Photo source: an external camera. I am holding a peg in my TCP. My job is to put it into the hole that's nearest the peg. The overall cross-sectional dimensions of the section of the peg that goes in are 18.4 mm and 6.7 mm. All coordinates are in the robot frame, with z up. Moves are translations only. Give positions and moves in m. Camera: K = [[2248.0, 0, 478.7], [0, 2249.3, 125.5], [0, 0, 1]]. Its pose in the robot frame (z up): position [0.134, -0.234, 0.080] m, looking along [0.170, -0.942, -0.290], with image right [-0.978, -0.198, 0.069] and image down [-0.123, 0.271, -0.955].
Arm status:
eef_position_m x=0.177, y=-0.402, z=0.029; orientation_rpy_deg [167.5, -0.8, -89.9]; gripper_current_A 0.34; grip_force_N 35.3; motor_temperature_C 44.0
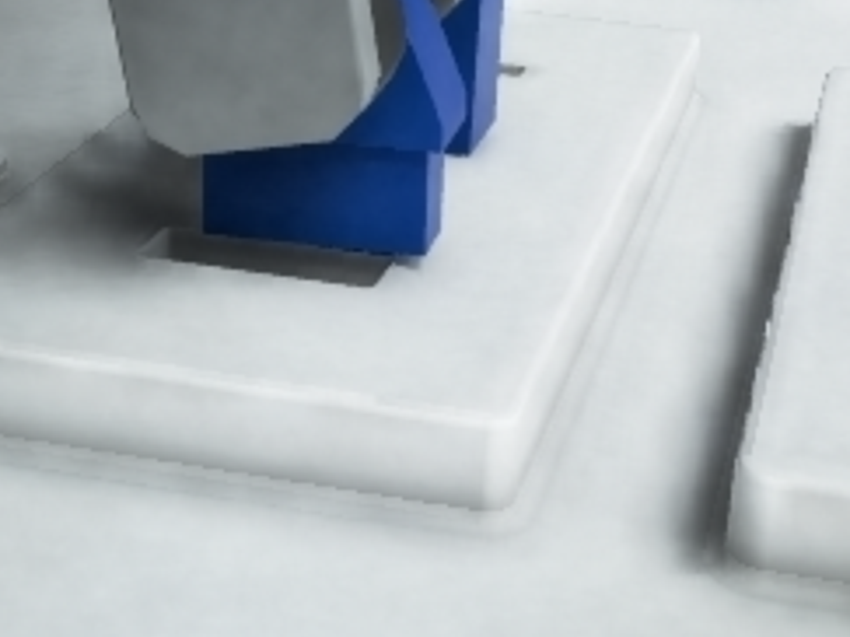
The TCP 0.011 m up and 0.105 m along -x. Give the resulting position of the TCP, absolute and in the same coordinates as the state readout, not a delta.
x=0.072, y=-0.402, z=0.040
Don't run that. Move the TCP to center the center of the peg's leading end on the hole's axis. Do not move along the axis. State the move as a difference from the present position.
x=0.004, y=0.004, z=0.000
